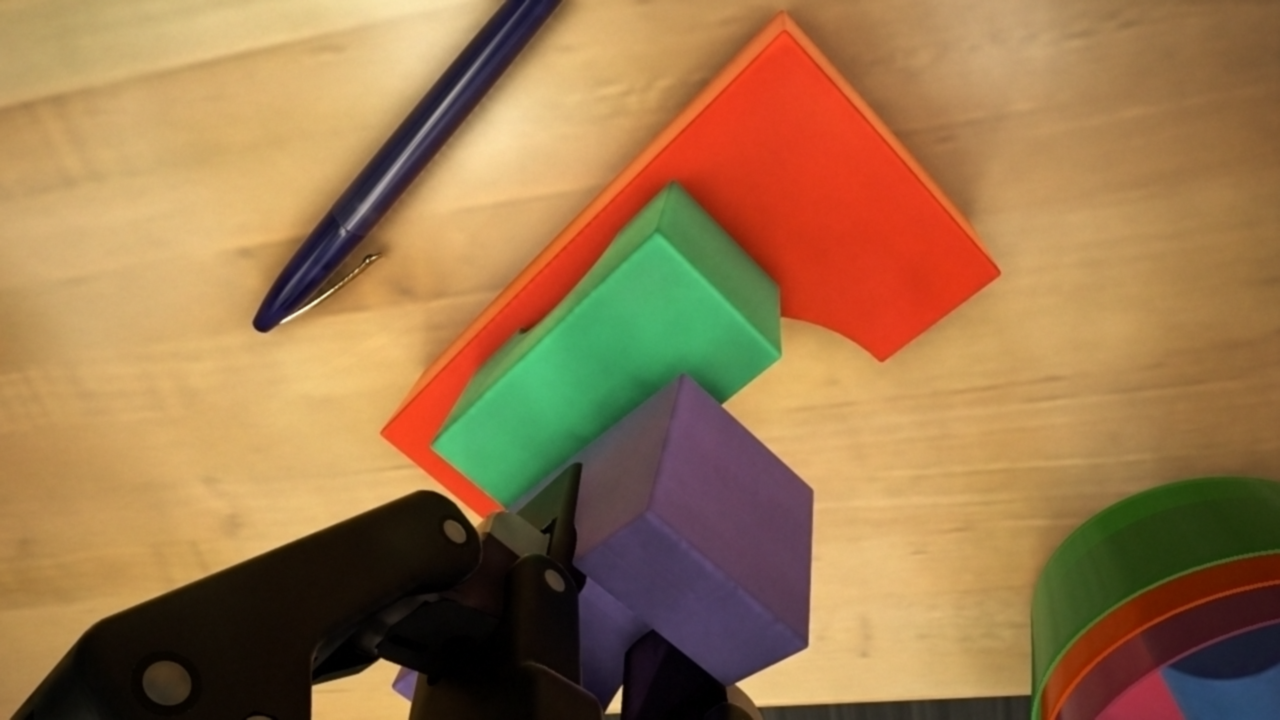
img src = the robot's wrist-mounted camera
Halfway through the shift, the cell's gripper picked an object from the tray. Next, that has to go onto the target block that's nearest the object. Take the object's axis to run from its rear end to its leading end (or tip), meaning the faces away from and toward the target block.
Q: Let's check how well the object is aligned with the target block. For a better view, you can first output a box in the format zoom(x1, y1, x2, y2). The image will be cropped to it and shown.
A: zoom(230, 0, 910, 680)
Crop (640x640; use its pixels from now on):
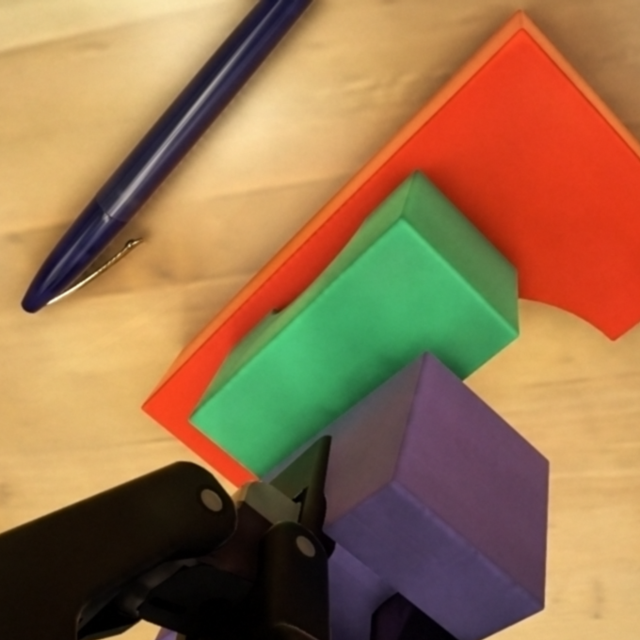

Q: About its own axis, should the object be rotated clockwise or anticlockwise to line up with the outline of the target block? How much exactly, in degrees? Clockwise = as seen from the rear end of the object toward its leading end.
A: 0 degrees

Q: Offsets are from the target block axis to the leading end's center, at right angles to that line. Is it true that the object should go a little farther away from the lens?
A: No

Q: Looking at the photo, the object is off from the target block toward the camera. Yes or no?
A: No

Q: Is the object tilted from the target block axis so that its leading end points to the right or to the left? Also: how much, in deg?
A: Right, 3 degrees

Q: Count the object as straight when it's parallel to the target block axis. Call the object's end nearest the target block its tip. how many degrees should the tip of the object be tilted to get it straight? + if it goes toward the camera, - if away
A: -5°

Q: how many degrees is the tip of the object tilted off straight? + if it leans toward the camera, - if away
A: +5°

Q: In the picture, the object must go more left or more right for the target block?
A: More left

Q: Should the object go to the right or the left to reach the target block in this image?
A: The left

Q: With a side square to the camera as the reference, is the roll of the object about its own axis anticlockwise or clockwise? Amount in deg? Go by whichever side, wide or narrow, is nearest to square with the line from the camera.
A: Clockwise, 29 degrees

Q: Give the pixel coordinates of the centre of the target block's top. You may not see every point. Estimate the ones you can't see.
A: [343, 381]

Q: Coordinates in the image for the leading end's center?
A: [370, 488]

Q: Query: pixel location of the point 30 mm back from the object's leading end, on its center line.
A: [338, 591]

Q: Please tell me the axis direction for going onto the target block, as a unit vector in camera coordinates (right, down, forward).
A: [0.12, -0.47, 0.87]

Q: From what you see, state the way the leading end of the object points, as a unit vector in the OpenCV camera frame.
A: [0.20, -0.53, 0.82]

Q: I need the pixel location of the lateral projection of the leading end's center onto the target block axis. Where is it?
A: [336, 403]
